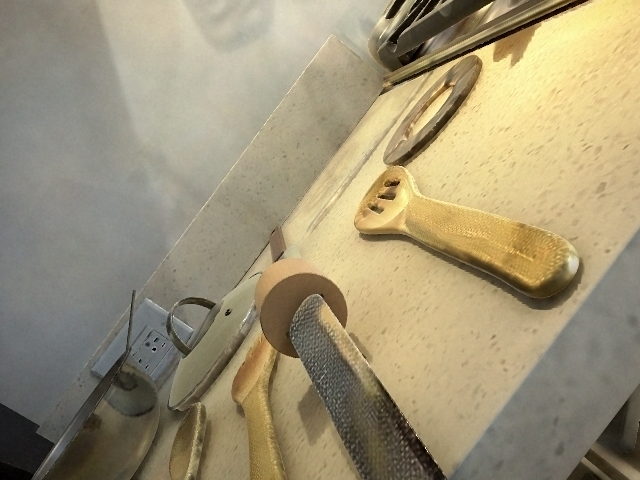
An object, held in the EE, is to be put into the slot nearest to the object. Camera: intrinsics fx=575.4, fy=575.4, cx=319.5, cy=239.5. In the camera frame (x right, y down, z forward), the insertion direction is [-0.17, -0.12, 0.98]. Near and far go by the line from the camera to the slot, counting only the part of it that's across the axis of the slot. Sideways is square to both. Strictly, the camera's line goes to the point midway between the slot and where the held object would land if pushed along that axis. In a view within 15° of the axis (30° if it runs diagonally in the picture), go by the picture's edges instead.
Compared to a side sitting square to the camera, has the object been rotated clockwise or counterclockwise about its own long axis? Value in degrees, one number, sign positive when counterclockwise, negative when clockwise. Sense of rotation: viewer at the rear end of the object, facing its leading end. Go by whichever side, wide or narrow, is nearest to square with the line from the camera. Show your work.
Across its leading end, its midline runs from [291, 320] to [307, 296]
Square to the camera, that would run from [286, 316] to [312, 300]
So it's rolled about 29° counterclockwise
Final answer: +29
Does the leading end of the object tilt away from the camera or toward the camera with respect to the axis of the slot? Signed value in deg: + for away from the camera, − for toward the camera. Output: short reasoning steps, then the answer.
Leading end at [299, 308]
50 mm back along its center line: [337, 368]
If it were straight, that would be at [316, 338]
The difference has a component of 39.4 px away from the camera
At about 2.34 px/mm, that's 39.4 / 2.34 = 16.8 mm
Its rear end leans asin(16.8 / 50) = 20° that way, so its leading end points toward the camera
Final answer: -20
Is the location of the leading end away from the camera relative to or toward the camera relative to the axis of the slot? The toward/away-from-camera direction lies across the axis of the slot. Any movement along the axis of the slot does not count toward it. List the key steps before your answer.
Leading end at [299, 308], slot at [304, 315]
Gap along the axis ≈ 3.5 mm
Pushed straight in, it lands at [298, 306]
Its miss has a component of 11.2 px toward the camera
Scale that way ≈ 1.96 px/mm
Offset = 11.2 / 1.96 = 5.7 mm
Final answer: Toward
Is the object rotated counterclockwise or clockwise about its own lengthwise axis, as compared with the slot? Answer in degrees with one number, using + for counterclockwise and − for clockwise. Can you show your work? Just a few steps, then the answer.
Across its leading end, its midline runs from [291, 320] to [307, 296]
Matched to the slot, that would run from [288, 319] to [309, 297]
So it's rolled about 13° counterclockwise
Final answer: +13
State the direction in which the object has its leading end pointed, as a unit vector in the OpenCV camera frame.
[-0.34, -0.39, 0.85]
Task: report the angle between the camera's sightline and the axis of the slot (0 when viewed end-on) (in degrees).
17 deg
